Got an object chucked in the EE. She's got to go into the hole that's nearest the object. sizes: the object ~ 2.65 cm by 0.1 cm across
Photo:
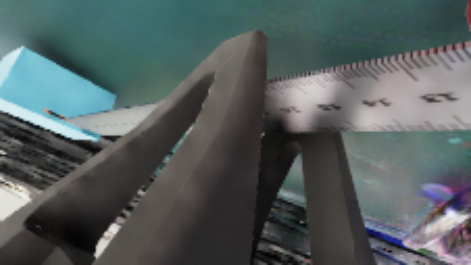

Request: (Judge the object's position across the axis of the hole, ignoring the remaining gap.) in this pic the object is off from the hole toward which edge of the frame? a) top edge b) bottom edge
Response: b
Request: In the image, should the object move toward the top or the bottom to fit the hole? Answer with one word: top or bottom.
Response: top
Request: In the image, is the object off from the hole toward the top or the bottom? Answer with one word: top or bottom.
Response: bottom
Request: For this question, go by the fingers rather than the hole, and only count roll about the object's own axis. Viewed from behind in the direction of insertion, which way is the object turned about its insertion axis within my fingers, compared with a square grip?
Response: Anticlockwise
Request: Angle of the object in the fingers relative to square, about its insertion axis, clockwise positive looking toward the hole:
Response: -9°
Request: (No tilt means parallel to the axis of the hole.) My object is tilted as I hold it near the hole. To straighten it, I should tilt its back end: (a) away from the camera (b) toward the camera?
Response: a
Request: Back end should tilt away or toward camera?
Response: away
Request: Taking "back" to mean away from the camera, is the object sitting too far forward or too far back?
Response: too far back
